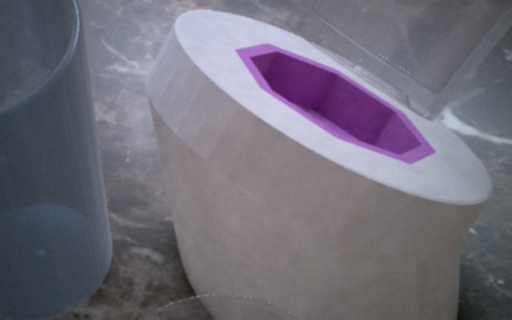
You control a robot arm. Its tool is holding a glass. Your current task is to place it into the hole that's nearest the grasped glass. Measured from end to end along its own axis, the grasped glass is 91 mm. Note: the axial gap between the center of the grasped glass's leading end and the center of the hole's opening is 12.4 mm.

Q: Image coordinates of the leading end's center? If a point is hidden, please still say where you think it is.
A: (357, 73)
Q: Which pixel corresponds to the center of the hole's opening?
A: (336, 101)
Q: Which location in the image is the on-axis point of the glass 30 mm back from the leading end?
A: (403, 5)
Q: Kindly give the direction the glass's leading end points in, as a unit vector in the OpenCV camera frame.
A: [-0.55, 0.83, 0.10]
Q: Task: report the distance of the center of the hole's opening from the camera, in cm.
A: 60.9 cm
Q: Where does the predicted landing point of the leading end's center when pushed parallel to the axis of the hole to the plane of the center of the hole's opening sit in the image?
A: (342, 101)
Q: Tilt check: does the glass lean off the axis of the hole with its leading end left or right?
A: Left
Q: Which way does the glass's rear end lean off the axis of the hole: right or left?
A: Right
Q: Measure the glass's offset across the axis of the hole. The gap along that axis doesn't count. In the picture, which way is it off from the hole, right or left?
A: right
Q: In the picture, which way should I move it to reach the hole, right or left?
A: left
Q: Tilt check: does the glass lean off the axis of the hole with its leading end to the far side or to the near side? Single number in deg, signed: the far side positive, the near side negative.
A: -13
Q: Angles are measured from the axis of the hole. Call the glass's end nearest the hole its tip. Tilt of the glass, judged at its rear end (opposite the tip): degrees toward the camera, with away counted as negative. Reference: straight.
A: -13°
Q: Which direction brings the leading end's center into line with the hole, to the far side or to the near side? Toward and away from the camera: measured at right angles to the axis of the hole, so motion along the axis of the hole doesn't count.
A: Near side
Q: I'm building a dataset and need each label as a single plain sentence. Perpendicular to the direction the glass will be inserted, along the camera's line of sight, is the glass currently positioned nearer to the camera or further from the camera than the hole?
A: It is positioned further from the camera.
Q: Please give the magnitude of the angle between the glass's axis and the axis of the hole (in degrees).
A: 13°
